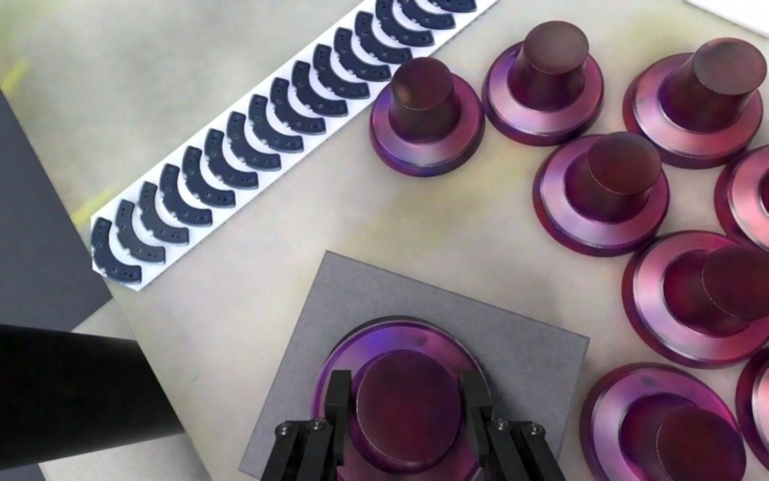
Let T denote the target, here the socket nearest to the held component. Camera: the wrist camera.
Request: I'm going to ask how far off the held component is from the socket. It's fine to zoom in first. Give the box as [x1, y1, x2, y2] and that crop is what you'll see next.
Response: [300, 181, 600, 481]
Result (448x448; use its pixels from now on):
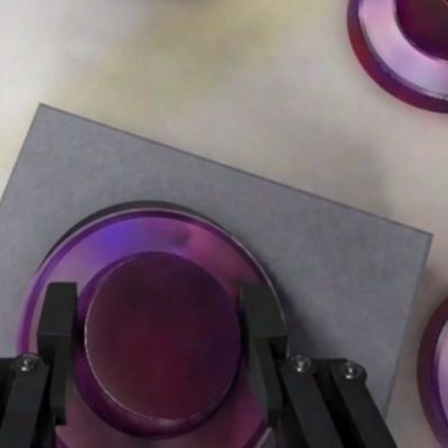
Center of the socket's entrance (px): [145, 327]
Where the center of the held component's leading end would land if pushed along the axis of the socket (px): [158, 339]
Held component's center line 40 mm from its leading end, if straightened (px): [134, 354]
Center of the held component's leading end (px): [152, 343]
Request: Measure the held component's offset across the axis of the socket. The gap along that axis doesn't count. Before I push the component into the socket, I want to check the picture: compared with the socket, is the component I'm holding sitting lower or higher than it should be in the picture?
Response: lower
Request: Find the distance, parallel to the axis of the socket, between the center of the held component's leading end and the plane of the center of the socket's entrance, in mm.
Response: Hard to tell when looking along the axis: about 0 to 25 mm. A look from the side would settle it.
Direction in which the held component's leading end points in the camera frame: [-0.02, 0.38, 0.92]
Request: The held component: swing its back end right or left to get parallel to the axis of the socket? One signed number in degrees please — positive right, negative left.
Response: -9
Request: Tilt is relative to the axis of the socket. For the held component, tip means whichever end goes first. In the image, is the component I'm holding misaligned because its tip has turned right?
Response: No
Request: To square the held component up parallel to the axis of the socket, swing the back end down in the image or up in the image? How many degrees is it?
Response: Down, 6°
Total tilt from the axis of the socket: 11°
